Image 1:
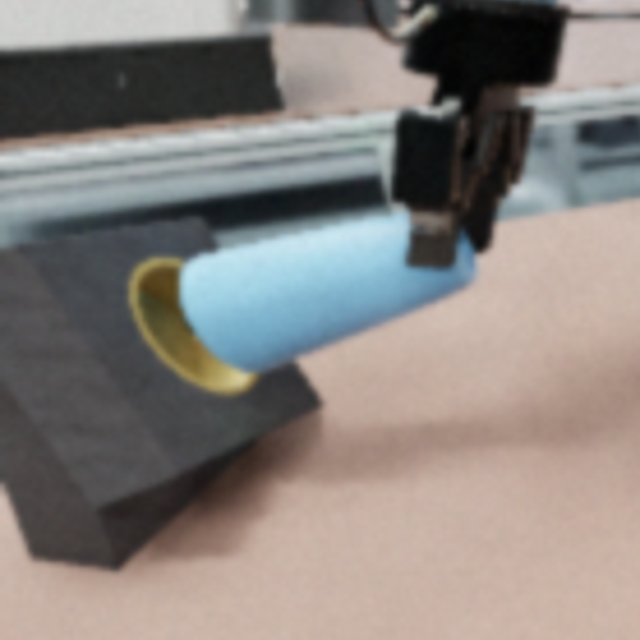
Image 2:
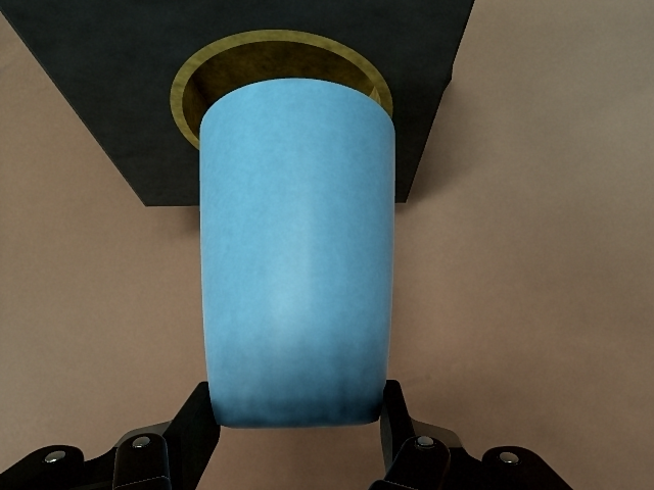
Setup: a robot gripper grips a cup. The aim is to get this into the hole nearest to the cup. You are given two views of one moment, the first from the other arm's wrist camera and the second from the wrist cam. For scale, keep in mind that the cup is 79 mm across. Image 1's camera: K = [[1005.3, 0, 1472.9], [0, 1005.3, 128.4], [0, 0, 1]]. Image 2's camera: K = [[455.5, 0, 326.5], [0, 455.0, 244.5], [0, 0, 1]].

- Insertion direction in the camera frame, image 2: [-0.02, -0.92, 0.40]
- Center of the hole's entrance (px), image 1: (199, 325)
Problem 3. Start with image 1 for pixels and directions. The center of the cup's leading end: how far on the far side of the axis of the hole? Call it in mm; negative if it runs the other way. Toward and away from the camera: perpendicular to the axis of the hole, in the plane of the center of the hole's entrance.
+6
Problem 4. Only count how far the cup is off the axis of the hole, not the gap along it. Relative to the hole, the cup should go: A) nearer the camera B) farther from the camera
A
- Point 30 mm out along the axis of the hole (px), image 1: (264, 302)
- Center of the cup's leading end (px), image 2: (298, 142)
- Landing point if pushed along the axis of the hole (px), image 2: (298, 120)
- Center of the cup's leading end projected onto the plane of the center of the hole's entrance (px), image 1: (206, 323)
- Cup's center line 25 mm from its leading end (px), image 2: (298, 196)
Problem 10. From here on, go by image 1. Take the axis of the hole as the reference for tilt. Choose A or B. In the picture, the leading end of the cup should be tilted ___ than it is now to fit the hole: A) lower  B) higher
A
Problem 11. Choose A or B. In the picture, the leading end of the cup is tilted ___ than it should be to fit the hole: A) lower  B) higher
B
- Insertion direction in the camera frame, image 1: [-0.81, 0.40, -0.43]
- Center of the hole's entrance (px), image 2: (283, 119)
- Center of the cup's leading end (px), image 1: (231, 314)
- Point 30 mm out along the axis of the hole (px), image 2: (282, 180)
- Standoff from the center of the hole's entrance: 11 mm
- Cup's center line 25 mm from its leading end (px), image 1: (285, 298)
